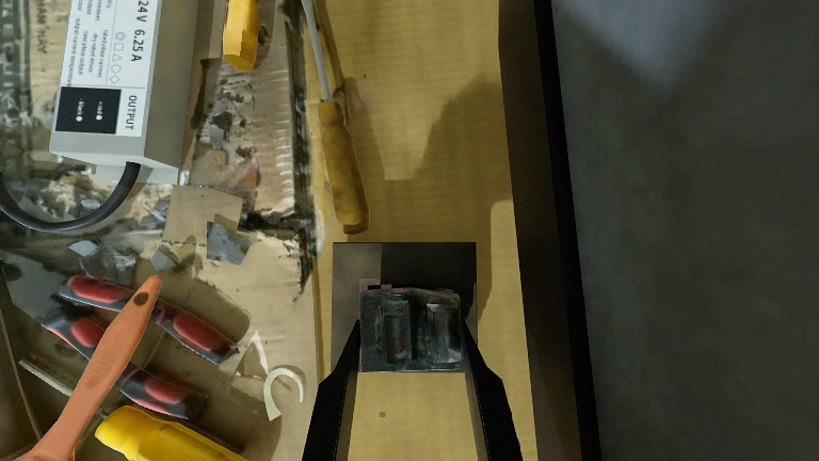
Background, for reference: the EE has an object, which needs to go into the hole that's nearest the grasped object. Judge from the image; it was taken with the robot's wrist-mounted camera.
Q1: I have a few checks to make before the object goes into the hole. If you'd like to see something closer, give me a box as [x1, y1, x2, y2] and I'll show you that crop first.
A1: [320, 260, 470, 410]
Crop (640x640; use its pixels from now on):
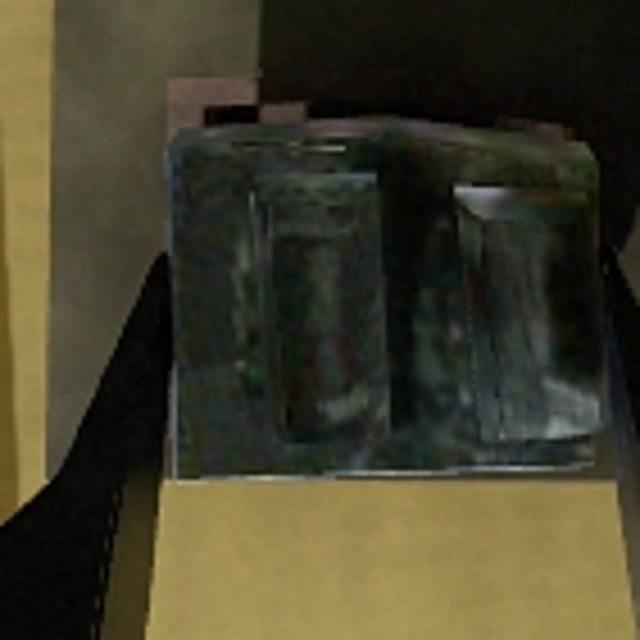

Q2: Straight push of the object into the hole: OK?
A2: No. Tilt the object's rear end 6° closer to the camera, pivoting on its leading end. Then slide it straight in.

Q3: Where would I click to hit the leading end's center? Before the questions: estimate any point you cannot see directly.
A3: (385, 275)

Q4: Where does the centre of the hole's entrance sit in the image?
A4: (387, 251)

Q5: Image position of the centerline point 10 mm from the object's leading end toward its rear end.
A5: (384, 308)

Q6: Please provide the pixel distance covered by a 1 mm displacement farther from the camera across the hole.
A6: 7.1

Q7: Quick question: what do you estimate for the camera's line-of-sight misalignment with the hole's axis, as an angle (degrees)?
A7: 16

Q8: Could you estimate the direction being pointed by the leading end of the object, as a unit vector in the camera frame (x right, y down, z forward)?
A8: [0.01, -0.04, 1.00]

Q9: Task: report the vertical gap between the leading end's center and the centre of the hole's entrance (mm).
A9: 12

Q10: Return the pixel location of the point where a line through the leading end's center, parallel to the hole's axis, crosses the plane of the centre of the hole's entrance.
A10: (386, 249)
